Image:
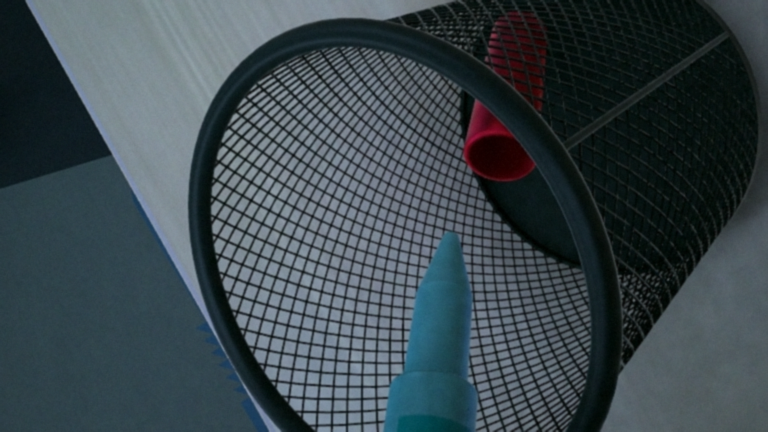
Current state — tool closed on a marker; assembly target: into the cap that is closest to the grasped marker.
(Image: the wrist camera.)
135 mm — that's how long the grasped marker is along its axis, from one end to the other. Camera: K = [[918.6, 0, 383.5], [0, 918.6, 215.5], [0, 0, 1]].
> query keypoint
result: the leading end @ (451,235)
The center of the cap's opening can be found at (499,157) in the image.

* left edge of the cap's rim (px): (468,152)
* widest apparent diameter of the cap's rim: 62 px
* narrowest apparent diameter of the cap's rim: 42 px
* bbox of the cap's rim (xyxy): [468, 135, 530, 178]
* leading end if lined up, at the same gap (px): (485,249)
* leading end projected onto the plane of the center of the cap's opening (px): (468,143)
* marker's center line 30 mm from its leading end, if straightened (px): (426,361)

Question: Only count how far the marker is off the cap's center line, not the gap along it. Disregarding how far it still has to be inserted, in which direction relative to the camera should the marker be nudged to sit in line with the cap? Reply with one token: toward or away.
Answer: away

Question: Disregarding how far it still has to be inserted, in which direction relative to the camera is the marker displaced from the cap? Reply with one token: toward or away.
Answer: toward

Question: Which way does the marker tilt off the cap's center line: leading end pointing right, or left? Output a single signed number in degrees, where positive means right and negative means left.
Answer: -3.6

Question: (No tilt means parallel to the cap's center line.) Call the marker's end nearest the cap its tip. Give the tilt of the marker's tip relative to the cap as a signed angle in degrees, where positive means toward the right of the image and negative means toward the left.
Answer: -3.6°
